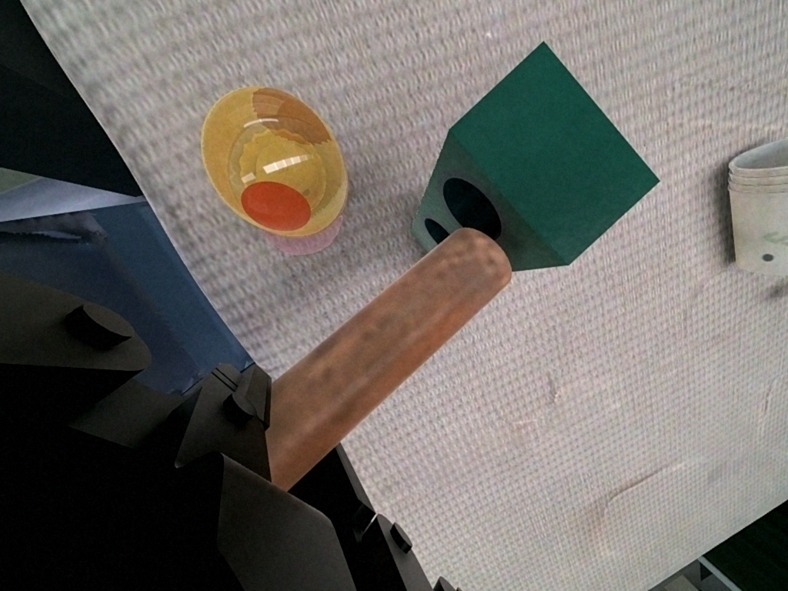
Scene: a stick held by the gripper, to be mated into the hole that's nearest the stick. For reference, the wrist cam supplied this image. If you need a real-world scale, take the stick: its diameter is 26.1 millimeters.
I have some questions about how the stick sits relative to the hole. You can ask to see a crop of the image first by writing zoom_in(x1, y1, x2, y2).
zoom_in(260, 80, 600, 420)
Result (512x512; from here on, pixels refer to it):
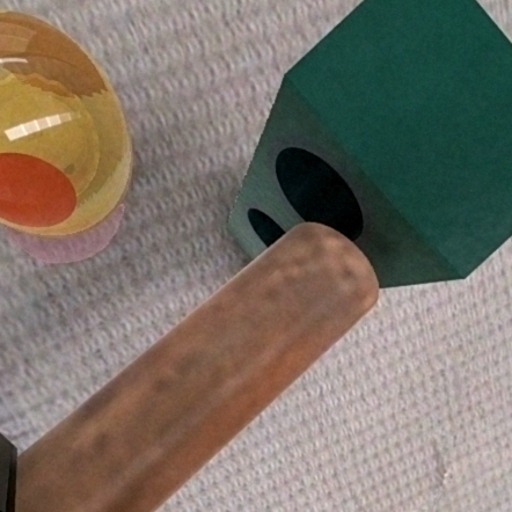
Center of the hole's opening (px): (316, 198)
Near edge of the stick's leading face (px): (361, 248)
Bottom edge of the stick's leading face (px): (368, 310)
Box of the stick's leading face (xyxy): [289, 220, 381, 311]
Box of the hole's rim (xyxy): [275, 147, 363, 242]
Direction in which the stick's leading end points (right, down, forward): [0.75, -0.64, 0.16]
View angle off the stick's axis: 59.5 degrees
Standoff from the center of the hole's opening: 9 mm
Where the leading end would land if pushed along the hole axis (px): (360, 240)
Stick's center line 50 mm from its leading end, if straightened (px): (175, 412)
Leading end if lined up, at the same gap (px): (287, 225)

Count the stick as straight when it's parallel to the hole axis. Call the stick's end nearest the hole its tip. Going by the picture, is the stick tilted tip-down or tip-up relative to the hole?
tip-down

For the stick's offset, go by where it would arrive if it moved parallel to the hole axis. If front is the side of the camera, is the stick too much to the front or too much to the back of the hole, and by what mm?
Too much to the front, 1 mm.

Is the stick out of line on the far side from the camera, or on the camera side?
On the camera side, 1 mm.

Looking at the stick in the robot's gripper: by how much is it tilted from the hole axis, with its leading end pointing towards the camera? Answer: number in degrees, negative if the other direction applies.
-9.9

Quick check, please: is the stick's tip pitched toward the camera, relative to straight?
No
